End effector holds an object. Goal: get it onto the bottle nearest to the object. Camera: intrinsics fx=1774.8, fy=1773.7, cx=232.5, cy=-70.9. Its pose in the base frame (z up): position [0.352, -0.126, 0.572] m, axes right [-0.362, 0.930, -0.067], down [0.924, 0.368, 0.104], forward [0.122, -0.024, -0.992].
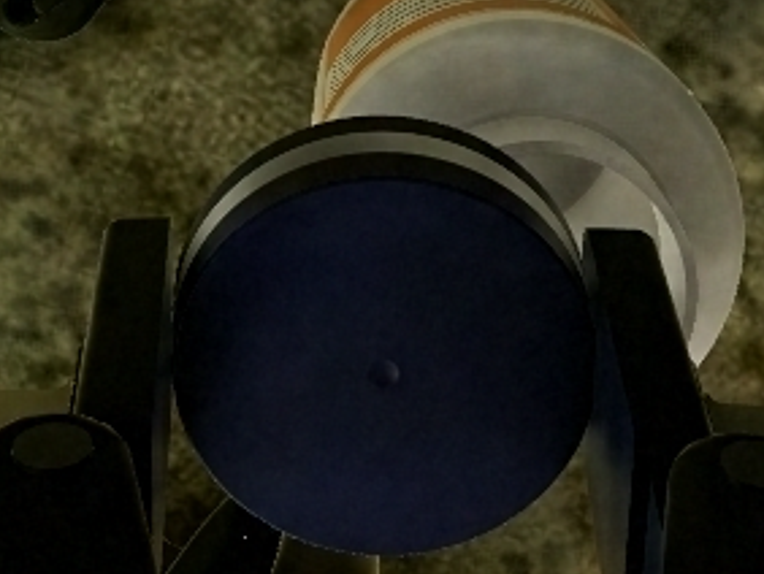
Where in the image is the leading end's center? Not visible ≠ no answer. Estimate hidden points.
[378, 303]

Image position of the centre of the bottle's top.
[541, 292]

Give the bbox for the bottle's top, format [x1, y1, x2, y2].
[385, 140, 698, 442]

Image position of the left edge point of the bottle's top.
[386, 319]

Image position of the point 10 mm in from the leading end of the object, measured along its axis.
[382, 355]

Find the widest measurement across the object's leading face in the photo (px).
410 px

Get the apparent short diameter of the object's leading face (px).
367 px

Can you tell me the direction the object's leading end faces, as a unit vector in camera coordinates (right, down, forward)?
[0.04, -0.28, 0.96]

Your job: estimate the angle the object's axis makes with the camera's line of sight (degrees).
28°

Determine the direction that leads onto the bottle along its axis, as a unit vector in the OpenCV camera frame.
[0.07, -0.10, 0.99]

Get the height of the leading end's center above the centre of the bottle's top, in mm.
8 mm

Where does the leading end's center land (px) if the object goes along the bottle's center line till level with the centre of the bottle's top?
[377, 278]

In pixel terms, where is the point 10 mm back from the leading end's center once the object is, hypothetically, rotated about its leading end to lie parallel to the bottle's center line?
[380, 337]

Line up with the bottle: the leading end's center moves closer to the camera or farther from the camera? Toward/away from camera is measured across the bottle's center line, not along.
farther

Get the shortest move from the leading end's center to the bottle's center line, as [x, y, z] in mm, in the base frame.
[-5.0, 15.9, 0.0]

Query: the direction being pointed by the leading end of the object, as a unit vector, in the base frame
[-0.15, -0.08, -0.98]

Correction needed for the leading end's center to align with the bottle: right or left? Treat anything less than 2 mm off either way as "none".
right

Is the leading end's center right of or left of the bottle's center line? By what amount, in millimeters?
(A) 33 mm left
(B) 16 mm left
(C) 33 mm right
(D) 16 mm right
B

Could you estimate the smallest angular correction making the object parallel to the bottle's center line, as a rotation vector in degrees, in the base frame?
[5, -9, 0]

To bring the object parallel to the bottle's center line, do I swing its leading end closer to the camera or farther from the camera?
farther

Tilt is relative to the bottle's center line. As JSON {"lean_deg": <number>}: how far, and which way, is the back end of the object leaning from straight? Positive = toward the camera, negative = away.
{"lean_deg": -10}

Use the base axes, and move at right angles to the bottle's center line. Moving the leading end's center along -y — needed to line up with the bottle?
no
